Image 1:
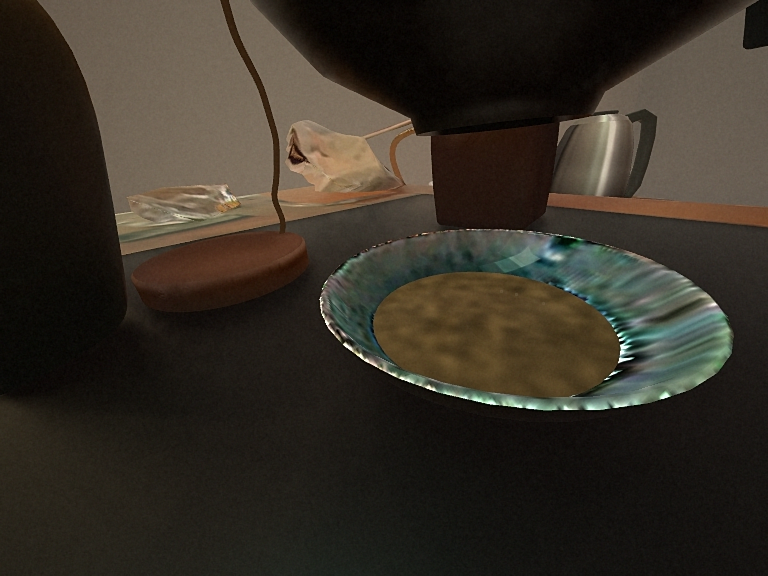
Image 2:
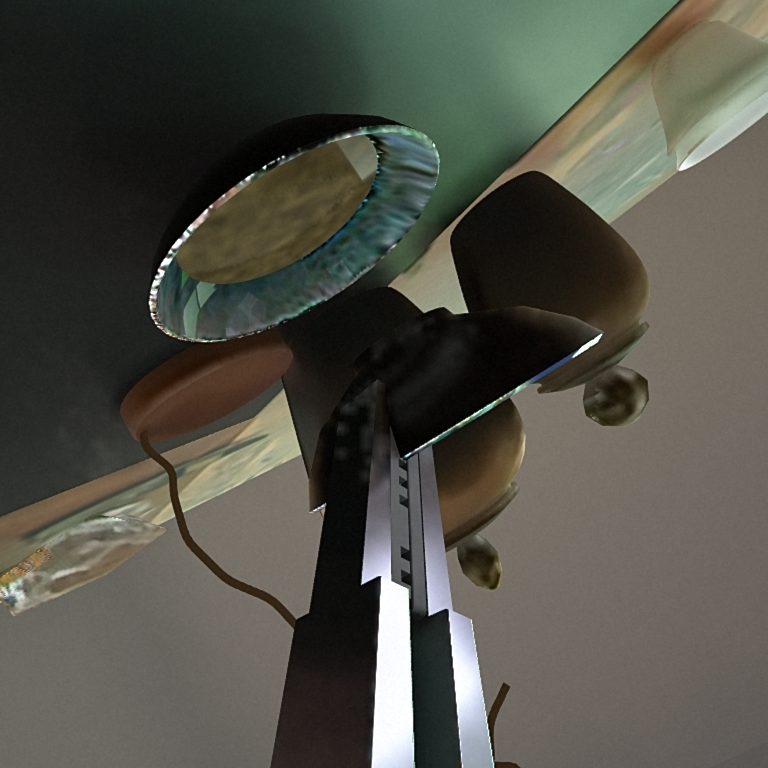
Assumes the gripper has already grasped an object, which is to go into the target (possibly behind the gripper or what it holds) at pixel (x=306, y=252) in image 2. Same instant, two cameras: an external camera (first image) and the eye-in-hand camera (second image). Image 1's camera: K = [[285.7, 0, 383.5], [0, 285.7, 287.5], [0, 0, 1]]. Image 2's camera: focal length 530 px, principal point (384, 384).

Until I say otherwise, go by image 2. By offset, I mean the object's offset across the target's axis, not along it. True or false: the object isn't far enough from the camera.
False
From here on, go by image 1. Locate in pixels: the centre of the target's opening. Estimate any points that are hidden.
(485, 273)
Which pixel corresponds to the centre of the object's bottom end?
(496, 127)
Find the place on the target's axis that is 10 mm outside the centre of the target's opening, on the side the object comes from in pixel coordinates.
(489, 235)
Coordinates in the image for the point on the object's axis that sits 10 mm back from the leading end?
(500, 58)
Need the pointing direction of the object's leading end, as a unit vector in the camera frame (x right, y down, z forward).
[0.09, 0.90, 0.42]
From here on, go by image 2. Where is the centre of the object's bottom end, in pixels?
(399, 338)
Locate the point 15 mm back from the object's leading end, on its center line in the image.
(429, 386)
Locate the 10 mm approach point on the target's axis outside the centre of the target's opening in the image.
(325, 283)
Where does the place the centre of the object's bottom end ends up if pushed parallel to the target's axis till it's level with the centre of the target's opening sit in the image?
(335, 239)
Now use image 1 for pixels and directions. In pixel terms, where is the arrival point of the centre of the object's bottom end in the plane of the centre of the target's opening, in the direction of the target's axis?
(483, 288)
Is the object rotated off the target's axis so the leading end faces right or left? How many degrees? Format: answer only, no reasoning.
1 deg right
